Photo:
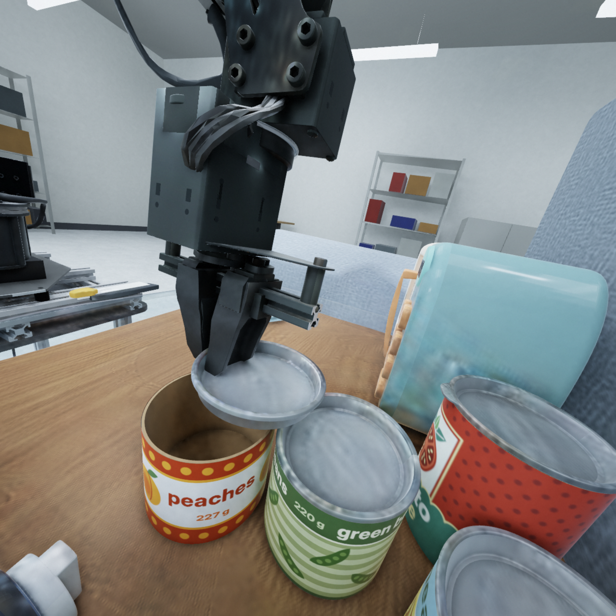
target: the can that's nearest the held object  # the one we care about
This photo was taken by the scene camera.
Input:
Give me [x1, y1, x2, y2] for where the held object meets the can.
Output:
[60, 250, 390, 580]
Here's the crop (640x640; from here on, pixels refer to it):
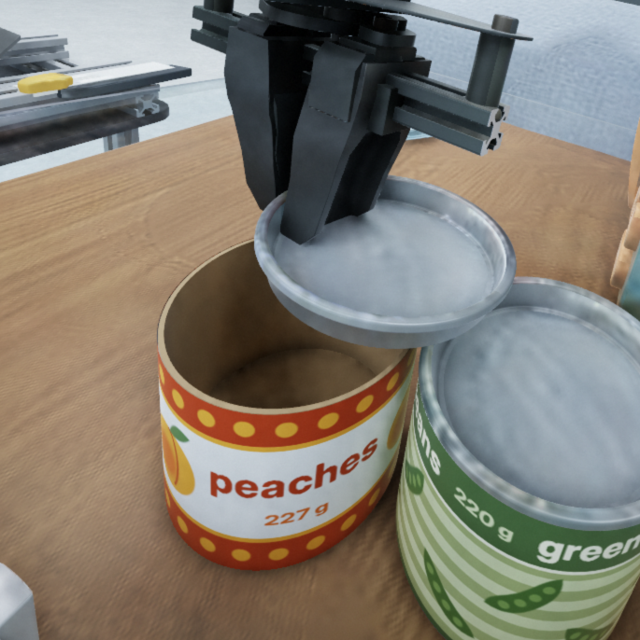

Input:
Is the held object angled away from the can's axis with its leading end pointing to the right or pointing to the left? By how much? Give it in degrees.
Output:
left, 4 degrees

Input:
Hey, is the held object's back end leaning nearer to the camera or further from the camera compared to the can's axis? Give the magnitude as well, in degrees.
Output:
further, 2 degrees

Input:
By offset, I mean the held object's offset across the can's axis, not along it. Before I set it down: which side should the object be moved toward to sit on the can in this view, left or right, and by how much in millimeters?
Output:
Left, 21 millimeters

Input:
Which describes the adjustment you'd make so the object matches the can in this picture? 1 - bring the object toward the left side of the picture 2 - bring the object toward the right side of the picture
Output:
1
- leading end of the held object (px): [387, 261]
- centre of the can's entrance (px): [302, 301]
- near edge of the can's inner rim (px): [280, 410]
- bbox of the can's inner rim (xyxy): [163, 232, 418, 408]
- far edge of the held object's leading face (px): [386, 204]
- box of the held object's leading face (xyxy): [265, 203, 496, 349]
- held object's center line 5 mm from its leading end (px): [391, 245]
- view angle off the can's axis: 48 degrees
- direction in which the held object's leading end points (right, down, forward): [-0.24, 0.93, 0.28]

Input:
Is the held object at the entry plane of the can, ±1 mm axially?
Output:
no
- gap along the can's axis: 15 mm
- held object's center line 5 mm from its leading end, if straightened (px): [389, 245]
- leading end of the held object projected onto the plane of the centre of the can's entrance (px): [381, 305]
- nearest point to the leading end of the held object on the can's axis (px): [306, 256]
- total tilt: 5 degrees
